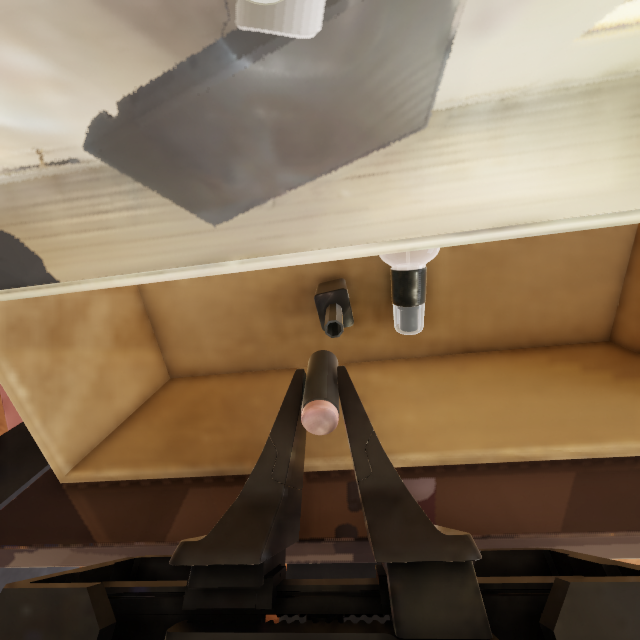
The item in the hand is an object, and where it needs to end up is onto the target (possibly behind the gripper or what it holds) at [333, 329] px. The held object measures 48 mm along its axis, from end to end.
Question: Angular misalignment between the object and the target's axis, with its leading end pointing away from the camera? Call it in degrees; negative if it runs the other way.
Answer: -1
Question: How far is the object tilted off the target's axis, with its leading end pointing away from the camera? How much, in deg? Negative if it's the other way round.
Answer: -1
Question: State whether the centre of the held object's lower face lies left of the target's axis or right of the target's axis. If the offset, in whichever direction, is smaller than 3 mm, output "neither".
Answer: Left
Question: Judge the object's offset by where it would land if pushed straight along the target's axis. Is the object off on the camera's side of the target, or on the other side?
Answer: the other side
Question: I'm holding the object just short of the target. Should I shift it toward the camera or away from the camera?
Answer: I should shift it toward the camera.
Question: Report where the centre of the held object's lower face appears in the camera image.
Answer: (323, 363)
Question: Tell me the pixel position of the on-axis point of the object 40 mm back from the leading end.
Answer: (320, 410)
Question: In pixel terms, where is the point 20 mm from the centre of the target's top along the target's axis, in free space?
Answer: (333, 341)
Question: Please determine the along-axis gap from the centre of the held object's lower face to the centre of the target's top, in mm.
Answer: 25.1 mm
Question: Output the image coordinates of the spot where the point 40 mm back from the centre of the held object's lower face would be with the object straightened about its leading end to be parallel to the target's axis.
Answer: (319, 408)
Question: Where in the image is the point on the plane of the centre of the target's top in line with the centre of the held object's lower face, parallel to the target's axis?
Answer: (324, 344)
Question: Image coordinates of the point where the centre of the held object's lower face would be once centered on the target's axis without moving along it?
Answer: (333, 345)
